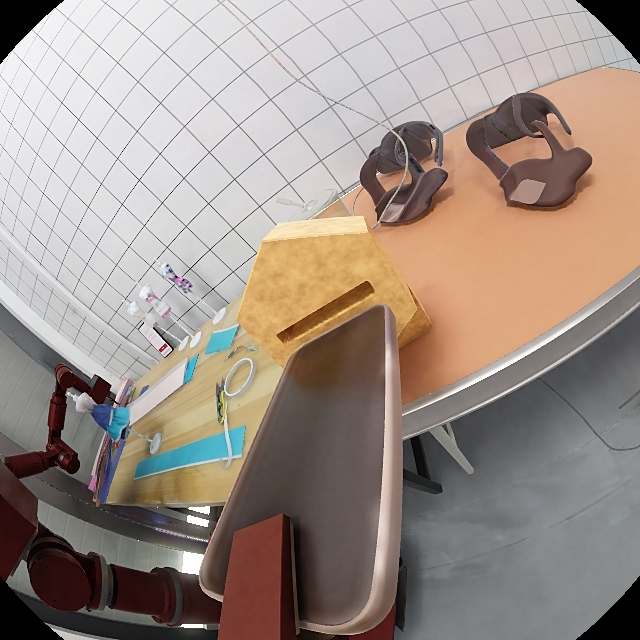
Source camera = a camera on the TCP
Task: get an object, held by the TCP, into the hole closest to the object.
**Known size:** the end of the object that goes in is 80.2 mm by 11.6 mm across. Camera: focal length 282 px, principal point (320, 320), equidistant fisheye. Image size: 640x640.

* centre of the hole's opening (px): (323, 315)
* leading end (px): (340, 331)
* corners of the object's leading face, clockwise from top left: (298, 345), (377, 301), (386, 315), (308, 356)
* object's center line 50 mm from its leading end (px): (328, 382)
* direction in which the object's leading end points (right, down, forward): [0.18, -0.51, 0.84]
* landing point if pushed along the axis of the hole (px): (340, 320)
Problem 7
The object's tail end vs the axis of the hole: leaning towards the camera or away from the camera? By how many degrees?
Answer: towards, 1°
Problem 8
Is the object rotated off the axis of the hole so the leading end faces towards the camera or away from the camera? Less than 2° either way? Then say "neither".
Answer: neither
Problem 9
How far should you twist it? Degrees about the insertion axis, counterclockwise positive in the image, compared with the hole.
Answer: -2
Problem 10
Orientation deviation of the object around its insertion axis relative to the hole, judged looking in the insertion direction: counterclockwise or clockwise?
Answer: counterclockwise
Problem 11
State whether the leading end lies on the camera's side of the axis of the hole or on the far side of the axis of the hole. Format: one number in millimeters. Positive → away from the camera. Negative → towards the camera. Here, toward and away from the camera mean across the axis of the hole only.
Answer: 2.8
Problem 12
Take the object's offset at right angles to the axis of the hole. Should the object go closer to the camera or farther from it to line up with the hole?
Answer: Closer
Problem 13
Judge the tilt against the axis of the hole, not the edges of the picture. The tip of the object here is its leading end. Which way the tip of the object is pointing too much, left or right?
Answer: It points too much to the right.
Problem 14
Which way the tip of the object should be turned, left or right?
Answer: It should be turned to the left.
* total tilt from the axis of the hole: 6°
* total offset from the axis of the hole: 12.8 mm
